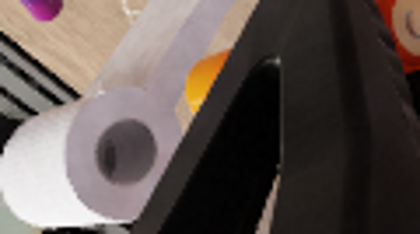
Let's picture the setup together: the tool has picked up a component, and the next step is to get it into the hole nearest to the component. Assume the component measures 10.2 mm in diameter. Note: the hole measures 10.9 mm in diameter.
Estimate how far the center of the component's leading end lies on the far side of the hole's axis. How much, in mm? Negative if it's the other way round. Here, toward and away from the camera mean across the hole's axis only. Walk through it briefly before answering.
Leading end at (212, 91), hole at (127, 151)
Gap along the axis ≈ 32.4 mm
Pushed straight in, it lands at (128, 116)
Its miss has a component of 6.6 px away from the camera
Scale that way ≈ 5.43 px/mm
Offset = 6.6 / 5.43 = 1.2 mm
Answer: 1.2
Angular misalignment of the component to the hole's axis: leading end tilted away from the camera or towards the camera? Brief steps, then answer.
Leading end at (212, 91)
30 mm back along its center line: (340, 48)
If it were straight, that would be at (322, 59)
The difference has a component of 20.9 px away from the camera
At about 6.36 px/mm, that's 20.9 / 6.36 = 3.3 mm
Its tail end leans asin(3.3 / 30) = 6° that way, so its leading end points towards the camera
Answer: Towards
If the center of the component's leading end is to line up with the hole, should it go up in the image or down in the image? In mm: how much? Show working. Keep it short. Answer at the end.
Leading end at (212, 91), hole at (127, 151)
Gap along the axis ≈ 32.4 mm
Pushed straight in, it lands at (128, 116)
Its miss has a component of 34.5 px up in the image
Scale that way ≈ 5.81 px/mm
Offset = 34.5 / 5.81 = 5.9 mm
Answer: 5.9 mm down
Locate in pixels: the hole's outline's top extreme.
(122, 120)
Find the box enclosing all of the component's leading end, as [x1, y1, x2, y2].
[183, 57, 239, 126]
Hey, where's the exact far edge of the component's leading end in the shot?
(239, 85)
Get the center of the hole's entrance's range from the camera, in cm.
16.7 cm
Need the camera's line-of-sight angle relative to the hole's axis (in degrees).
23
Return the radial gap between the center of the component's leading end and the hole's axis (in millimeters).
6.1
